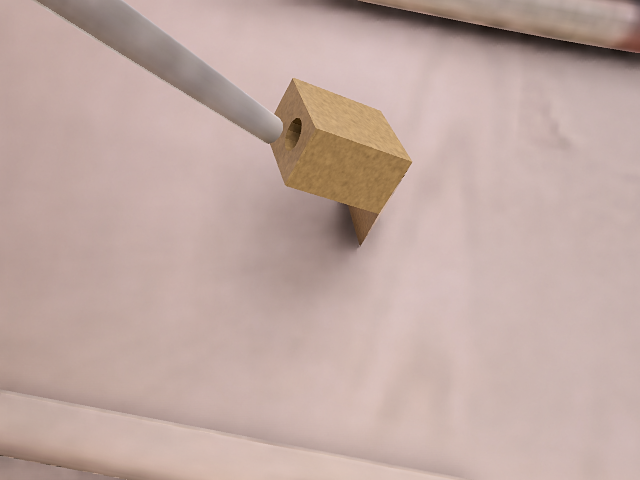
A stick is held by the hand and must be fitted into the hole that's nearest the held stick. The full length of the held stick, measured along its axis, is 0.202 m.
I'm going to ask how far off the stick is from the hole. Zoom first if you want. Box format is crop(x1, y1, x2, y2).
crop(190, 0, 400, 210)
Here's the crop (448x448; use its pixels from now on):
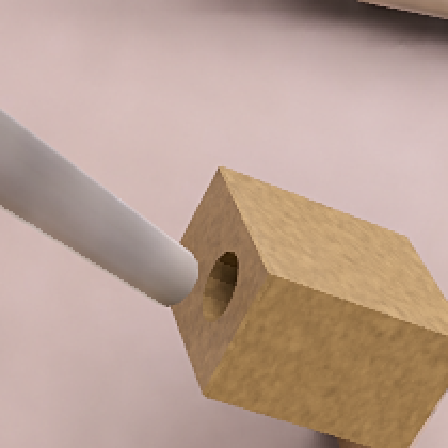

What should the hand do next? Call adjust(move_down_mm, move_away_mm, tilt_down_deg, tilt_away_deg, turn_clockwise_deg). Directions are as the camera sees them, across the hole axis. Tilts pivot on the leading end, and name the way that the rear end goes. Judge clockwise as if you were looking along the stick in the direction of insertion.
adjust(-0.9, 0.4, 11, 23, 0)
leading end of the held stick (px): [173, 278]
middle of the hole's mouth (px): [219, 286]
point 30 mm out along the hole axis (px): [6, 214]
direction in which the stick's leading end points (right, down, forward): [0.55, 0.29, 0.78]
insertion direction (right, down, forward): [0.86, 0.23, 0.46]
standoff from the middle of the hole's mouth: 7 mm
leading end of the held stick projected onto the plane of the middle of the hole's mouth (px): [218, 293]
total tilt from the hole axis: 25.5°
